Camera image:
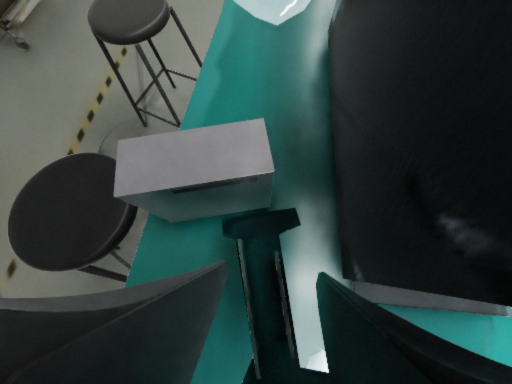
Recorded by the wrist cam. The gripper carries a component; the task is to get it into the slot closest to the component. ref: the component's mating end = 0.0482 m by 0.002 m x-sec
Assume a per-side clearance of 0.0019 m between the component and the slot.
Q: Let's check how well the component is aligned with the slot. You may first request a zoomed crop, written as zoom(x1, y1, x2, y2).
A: zoom(50, 74, 360, 384)
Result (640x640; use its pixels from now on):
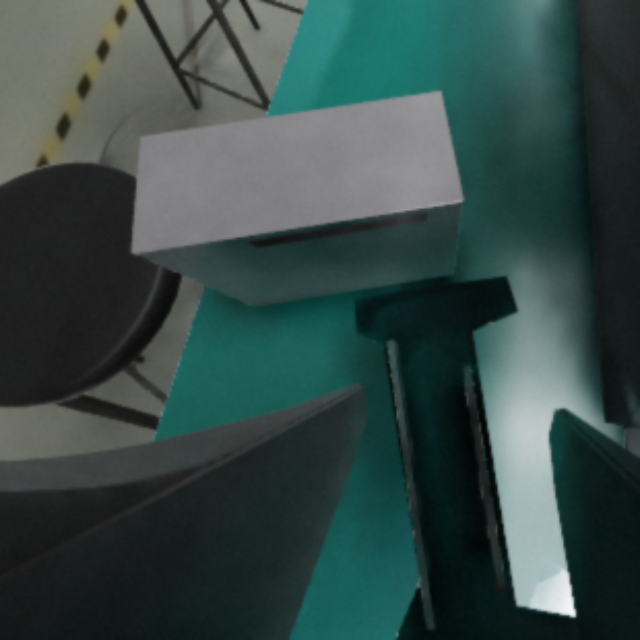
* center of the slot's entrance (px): (340, 230)
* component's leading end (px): (429, 285)
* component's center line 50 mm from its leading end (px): (459, 467)
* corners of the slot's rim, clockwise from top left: (248, 241), (427, 213), (427, 220), (256, 248)
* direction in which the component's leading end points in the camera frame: [-0.15, -0.89, 0.43]
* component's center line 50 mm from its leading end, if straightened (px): (459, 464)
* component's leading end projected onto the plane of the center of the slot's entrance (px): (421, 232)
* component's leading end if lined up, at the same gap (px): (346, 289)
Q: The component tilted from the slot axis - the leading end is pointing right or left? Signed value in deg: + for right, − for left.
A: 0.7
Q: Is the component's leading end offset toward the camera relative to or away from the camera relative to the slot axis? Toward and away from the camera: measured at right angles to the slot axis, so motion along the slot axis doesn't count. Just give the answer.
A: away
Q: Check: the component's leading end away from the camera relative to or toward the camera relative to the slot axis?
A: away
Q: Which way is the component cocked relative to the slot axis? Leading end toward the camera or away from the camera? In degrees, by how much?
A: away, 6.0°
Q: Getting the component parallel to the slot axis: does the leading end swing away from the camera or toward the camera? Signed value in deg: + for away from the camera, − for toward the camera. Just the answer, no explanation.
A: -6.0
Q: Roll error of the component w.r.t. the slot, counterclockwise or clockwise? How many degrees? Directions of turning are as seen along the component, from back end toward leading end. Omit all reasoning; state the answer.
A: counterclockwise, 2.0°
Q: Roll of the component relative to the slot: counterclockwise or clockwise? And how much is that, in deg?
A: counterclockwise, 2.0°
